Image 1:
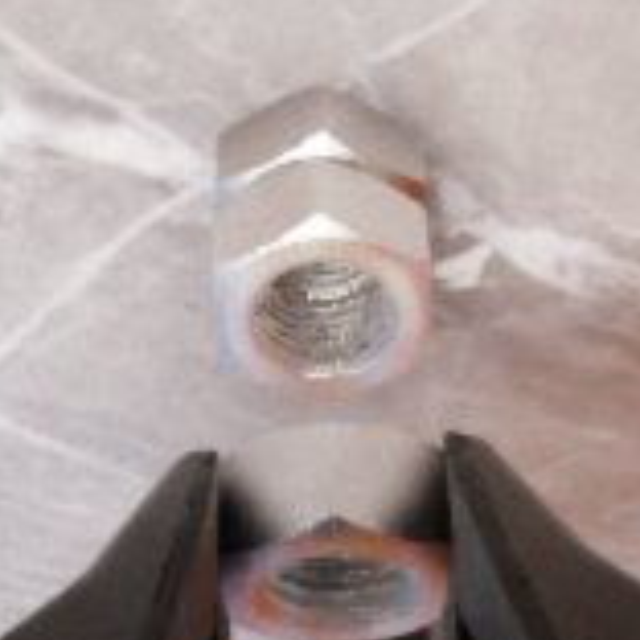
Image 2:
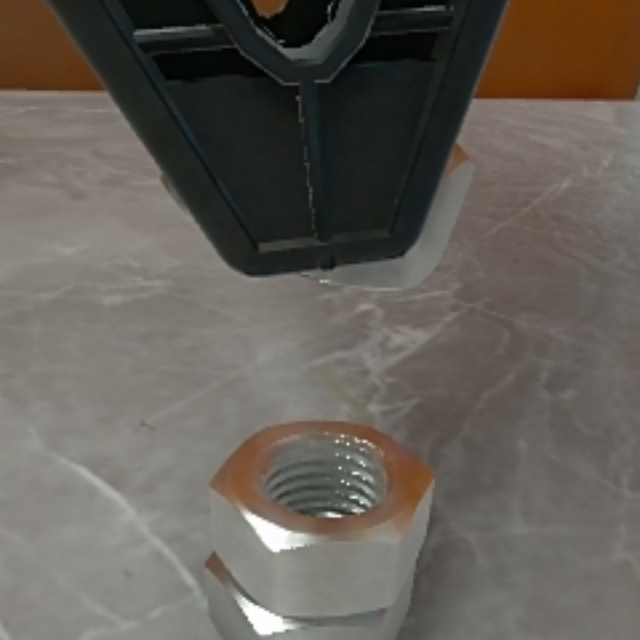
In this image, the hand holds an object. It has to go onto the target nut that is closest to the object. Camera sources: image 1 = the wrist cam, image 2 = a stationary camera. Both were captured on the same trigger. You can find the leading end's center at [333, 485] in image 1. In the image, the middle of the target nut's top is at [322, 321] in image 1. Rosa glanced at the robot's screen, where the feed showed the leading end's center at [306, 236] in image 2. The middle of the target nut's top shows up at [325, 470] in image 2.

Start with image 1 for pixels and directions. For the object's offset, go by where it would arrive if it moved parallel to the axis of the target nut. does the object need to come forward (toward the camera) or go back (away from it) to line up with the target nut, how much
back, 2.5 mm

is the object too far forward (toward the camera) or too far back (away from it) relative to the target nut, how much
too far forward, 2.5 mm

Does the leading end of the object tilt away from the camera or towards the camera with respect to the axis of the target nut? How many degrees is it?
Towards, 14°

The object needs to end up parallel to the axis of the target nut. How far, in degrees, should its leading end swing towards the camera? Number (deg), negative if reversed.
-14

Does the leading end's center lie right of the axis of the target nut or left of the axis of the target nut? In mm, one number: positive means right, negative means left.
0.6
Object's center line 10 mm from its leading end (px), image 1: [337, 578]
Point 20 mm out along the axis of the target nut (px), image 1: [326, 451]
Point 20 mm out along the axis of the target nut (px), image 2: [331, 310]
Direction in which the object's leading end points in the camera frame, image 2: [-0.33, 0.80, 0.50]
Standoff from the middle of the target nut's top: 27.1 mm
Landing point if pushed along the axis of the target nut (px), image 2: [302, 468]
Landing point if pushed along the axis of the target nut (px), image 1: [327, 302]
